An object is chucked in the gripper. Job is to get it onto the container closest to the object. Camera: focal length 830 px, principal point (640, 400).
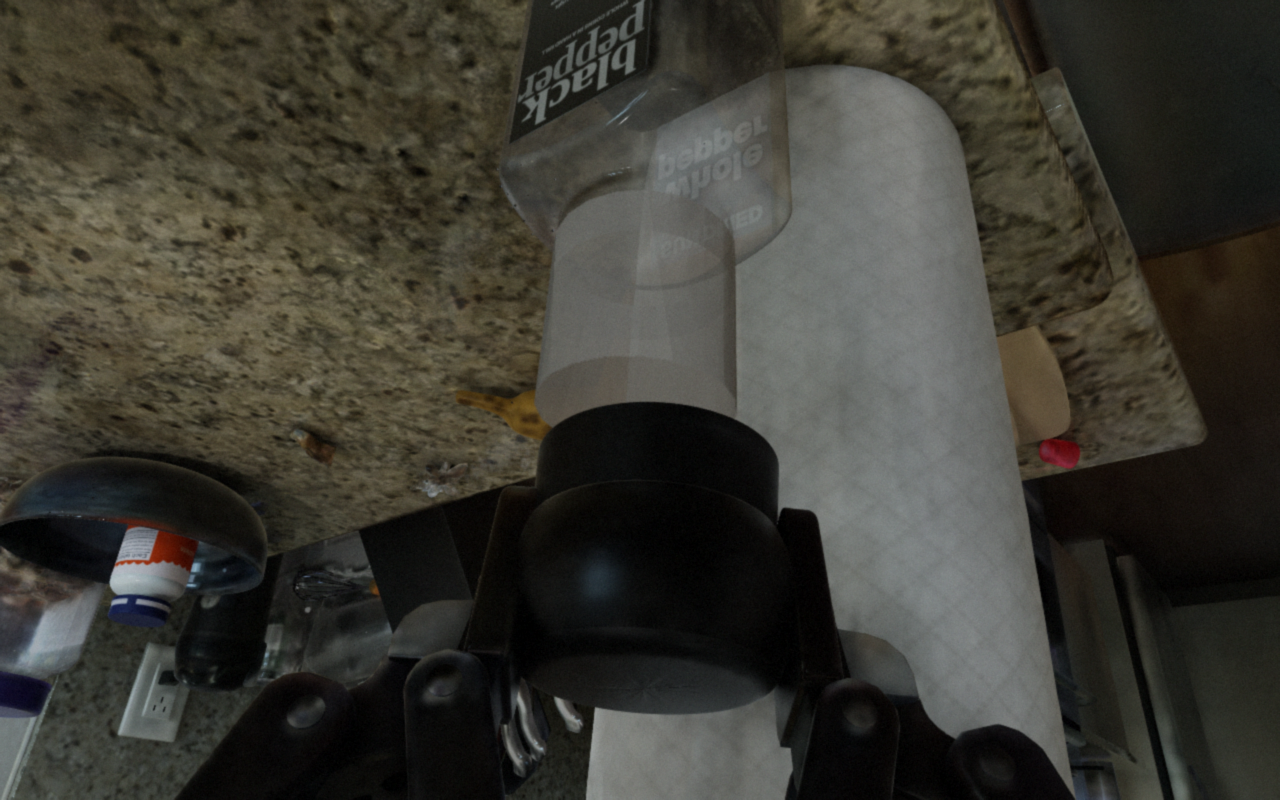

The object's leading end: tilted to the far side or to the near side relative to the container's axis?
Far side
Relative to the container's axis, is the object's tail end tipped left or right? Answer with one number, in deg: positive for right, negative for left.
-1
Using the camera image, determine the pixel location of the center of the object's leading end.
(657, 466)
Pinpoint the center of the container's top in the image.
(635, 409)
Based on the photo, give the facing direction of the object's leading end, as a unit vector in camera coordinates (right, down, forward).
[0.07, -0.84, 0.55]
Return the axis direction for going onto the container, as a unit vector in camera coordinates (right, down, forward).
[0.05, -0.87, 0.48]
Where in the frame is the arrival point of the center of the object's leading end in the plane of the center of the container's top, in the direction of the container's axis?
(660, 410)
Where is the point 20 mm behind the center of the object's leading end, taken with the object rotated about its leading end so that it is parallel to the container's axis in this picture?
(653, 563)
